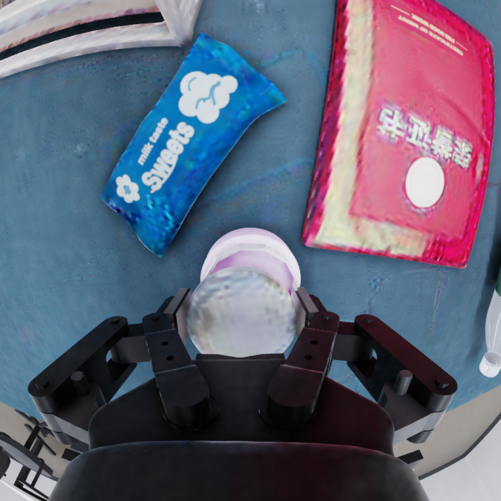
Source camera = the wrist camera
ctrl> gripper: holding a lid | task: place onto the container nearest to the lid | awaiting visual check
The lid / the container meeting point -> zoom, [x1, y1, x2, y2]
[150, 220, 350, 420]
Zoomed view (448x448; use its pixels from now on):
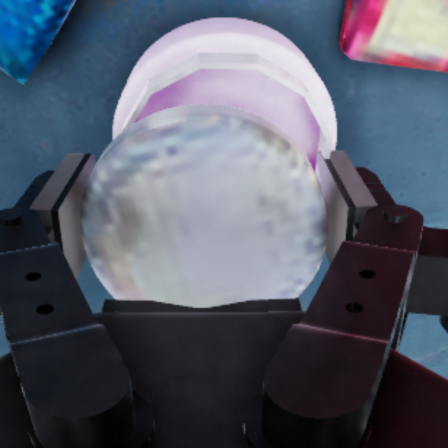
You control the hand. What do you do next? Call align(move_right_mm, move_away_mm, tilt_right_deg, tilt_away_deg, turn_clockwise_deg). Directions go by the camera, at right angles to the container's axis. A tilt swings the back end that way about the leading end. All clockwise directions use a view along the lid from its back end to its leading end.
align(5.9, -12.6, 0, 6, 0)
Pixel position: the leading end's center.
[204, 218]
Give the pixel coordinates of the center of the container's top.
[225, 162]
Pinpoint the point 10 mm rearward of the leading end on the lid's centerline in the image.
[204, 237]
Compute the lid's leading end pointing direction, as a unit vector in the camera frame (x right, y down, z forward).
[-0.03, -0.22, 0.97]
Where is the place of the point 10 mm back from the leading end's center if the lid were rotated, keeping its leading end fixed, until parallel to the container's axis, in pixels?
[204, 241]
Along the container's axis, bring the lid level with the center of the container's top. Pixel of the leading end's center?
[204, 206]
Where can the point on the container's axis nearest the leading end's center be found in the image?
[226, 173]
